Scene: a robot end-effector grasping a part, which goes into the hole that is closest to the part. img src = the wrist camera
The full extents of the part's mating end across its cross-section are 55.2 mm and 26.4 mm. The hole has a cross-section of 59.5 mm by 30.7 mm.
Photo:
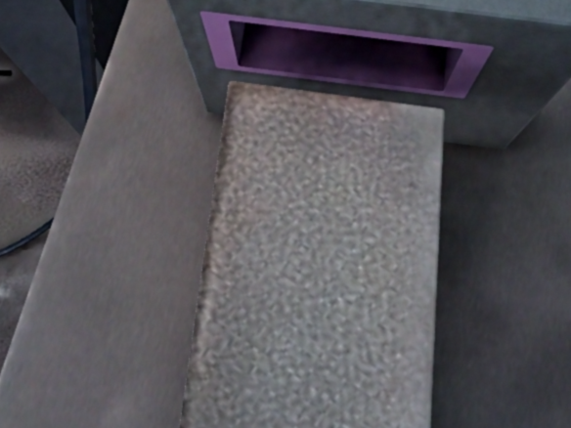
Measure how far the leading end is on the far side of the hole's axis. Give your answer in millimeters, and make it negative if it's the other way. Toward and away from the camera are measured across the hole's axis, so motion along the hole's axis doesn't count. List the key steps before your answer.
Leading end at (334, 113), hole at (342, 58)
Gap along the axis ≈ 15.3 mm
Pushed straight in, it lands at (340, 60)
Its miss has a component of 2.3 px to the far side
Scale that way ≈ 1.43 px/mm
Offset = 2.3 / 1.43 = 1.6 mm
=> 1.6
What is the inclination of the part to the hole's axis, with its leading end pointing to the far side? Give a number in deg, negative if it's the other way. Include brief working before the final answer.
If it were straight, the part would be seen about 71° from end-on
It's seen about 68° from end-on
Its back end leans 71 - 68 = 3° to the near side, so its leading end points to the far side
=> 3
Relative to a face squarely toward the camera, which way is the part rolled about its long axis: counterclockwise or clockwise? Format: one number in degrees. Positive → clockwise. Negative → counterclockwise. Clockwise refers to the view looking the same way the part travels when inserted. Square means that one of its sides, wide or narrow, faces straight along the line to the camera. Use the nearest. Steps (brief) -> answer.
Across its leading end, its midline runs from (232, 100) to (436, 127)
Square to the camera, that would run from (232, 100) to (437, 126)
So it's rolled about 1° clockwise
=> 1
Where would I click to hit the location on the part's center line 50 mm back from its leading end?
(309, 301)
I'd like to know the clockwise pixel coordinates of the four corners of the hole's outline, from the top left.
(228, 20), (464, 49), (442, 91), (237, 66)
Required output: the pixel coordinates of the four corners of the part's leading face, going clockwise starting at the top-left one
(228, 79), (446, 108), (428, 143), (234, 118)
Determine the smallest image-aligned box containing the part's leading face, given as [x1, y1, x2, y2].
[228, 79, 446, 143]
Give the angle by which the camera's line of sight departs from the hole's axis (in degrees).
67°
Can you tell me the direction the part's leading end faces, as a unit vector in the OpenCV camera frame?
[0.13, -0.94, 0.32]
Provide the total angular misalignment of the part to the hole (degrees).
4°
